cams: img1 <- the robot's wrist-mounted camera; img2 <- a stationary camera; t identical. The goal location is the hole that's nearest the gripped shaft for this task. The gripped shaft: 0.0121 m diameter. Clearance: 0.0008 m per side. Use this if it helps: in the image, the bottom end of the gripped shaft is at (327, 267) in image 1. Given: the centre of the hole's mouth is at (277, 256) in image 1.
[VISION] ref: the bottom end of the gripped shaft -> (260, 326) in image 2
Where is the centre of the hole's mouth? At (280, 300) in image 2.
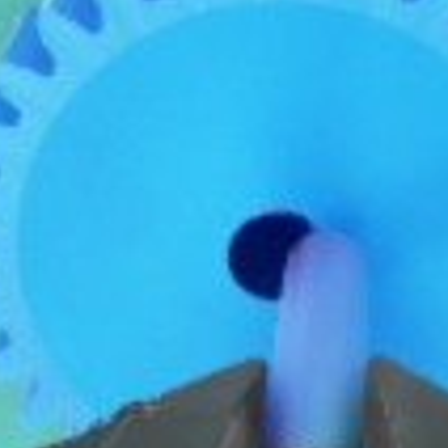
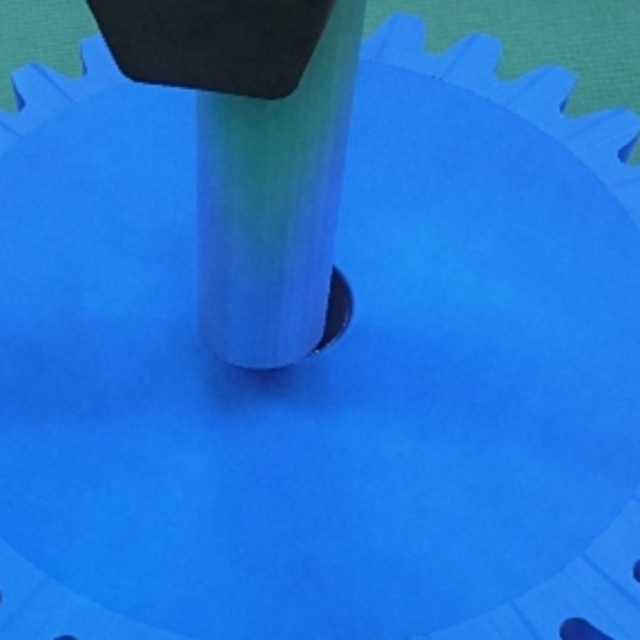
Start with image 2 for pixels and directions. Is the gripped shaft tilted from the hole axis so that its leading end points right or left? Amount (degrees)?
1.5° right
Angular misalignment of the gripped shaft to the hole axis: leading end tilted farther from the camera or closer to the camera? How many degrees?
7.8° closer
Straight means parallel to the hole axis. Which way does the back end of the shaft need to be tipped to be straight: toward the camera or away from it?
The back end needs to be tipped toward the camera.
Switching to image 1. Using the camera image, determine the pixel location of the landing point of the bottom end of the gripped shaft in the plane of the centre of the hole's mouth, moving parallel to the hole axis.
(325, 255)
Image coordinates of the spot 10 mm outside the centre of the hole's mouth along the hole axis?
(280, 286)
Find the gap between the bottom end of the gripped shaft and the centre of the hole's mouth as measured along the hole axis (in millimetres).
4
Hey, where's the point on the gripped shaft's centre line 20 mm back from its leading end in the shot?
(321, 338)
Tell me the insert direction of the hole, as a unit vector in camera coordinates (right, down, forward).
[-0.05, -0.42, 0.91]
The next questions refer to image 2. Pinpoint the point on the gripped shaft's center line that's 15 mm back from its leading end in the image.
(268, 193)
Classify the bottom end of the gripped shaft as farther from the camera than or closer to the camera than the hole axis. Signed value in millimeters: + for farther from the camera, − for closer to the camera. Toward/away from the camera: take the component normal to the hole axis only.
-7
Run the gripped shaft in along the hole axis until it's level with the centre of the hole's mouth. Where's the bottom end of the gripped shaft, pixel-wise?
(257, 353)
